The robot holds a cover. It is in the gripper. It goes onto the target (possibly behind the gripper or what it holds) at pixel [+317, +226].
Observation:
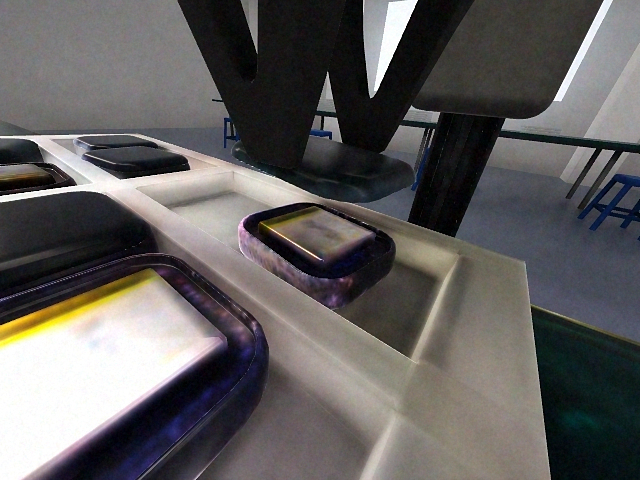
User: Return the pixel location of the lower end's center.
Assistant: (323, 165)

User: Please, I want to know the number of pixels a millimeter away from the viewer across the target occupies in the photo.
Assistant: 1.4

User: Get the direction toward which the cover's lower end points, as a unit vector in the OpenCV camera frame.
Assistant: [-0.13, 0.84, 0.53]

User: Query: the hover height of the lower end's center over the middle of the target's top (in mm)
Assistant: 19

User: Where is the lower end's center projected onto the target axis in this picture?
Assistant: (323, 165)

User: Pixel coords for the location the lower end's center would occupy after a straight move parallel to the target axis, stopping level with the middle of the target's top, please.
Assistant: (318, 226)

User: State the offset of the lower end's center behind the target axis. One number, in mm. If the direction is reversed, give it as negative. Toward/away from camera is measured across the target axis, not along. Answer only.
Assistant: 0

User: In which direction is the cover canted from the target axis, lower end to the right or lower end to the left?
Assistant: left

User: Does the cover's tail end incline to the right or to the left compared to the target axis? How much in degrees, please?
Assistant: 2.5 degrees right

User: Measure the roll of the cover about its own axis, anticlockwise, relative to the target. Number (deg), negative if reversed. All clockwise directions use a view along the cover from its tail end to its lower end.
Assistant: +2.6

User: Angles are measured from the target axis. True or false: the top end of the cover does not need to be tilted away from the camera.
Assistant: False

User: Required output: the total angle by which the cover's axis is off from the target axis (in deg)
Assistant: 3.6
